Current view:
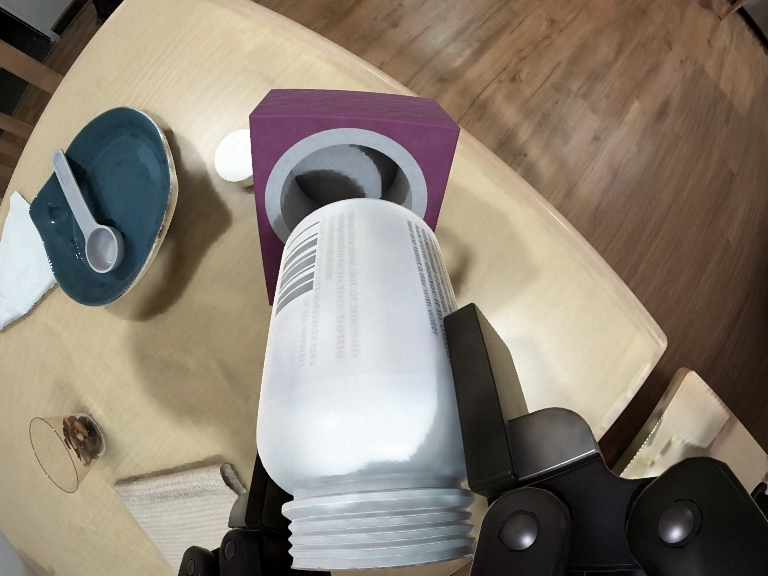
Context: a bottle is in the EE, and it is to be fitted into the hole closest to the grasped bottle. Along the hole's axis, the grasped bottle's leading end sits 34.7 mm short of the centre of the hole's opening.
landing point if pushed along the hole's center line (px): (357, 205)
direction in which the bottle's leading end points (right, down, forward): [-0.08, -0.71, 0.69]
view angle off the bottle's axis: 41°
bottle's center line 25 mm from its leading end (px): (365, 321)
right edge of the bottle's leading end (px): (435, 257)
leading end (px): (361, 261)
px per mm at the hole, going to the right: 2.5
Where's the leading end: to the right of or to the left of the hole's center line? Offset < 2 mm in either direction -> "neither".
right
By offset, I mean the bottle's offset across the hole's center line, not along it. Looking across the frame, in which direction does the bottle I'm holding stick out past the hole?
To the right.
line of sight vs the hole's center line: 31°
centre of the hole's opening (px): (346, 205)
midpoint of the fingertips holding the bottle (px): (379, 372)
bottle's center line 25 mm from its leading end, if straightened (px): (366, 320)
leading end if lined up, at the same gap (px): (348, 261)
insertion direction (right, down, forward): [-0.10, -0.71, 0.70]
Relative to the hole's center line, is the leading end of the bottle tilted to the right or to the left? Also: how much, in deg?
right, 1°
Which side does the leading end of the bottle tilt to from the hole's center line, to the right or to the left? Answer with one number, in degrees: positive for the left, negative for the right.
-1
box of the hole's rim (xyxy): [280, 144, 412, 256]
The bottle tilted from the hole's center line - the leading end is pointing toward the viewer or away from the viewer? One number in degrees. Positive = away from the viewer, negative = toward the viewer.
-1
